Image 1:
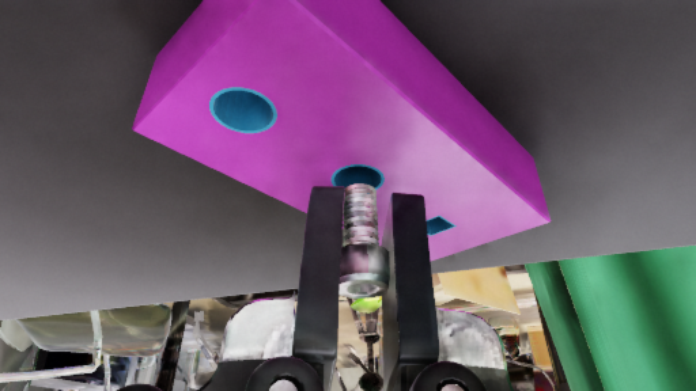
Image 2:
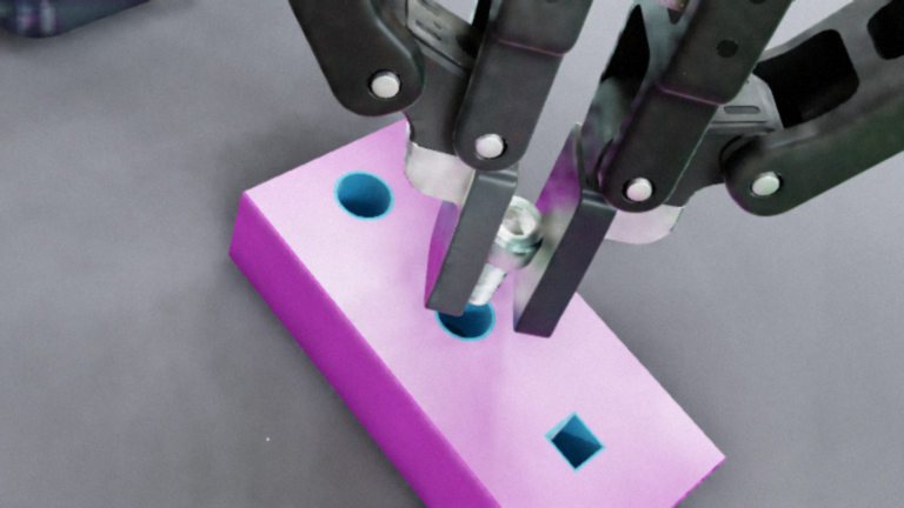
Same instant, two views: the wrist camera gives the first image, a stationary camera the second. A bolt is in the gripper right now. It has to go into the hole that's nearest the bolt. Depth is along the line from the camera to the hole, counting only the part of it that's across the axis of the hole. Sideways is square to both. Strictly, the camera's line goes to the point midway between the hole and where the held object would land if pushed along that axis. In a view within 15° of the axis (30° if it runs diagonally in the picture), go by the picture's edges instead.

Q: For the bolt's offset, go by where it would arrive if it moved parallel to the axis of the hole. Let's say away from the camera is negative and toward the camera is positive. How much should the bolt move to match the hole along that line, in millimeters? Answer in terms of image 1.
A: -2.7 mm
